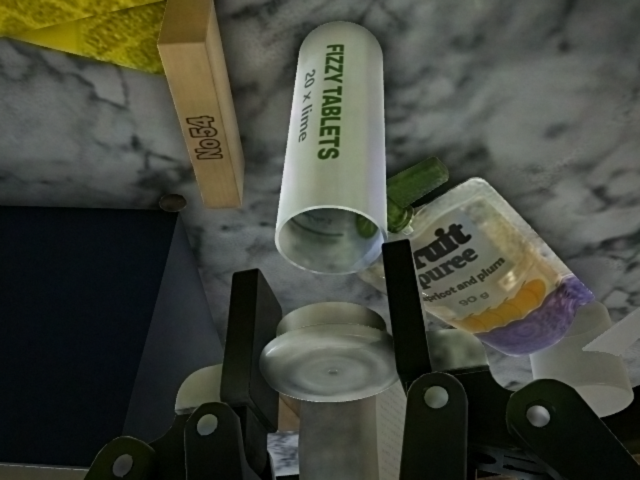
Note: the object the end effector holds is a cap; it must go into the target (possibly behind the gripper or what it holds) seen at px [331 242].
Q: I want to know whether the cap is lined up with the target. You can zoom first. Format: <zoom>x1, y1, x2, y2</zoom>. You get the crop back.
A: <zoom>240, 160, 480, 400</zoom>
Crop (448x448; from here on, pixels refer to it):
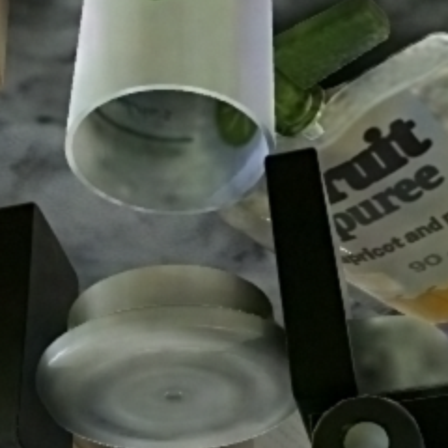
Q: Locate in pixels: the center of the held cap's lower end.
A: (170, 321)
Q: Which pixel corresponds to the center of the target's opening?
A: (169, 154)
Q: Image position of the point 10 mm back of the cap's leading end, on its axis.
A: (173, 389)
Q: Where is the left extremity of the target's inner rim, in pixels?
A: (71, 149)
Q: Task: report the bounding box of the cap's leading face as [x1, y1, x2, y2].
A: [68, 264, 273, 370]
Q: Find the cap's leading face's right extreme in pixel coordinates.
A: (273, 320)
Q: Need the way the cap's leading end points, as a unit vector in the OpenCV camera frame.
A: [-0.02, -0.77, 0.63]
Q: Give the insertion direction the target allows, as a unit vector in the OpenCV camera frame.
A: [0.05, -0.78, 0.62]
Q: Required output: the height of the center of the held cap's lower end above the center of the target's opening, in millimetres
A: 22.9
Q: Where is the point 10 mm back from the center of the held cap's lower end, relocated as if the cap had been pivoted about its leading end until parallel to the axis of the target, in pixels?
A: (167, 390)
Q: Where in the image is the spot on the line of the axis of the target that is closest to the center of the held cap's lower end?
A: (163, 294)
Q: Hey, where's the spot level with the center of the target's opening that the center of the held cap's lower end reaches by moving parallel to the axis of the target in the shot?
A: (176, 183)
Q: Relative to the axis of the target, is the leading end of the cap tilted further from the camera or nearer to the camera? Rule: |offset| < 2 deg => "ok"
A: ok
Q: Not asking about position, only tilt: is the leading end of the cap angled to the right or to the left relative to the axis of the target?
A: Left
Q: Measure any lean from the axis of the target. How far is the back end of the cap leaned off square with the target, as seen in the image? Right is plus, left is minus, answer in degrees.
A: 4.2°
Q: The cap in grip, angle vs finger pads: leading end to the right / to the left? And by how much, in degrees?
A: 0.1 deg right
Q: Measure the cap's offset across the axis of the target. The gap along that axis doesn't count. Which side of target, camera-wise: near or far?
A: Far.
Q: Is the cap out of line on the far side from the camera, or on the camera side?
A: On the far side from the camera, 6.9 mm.
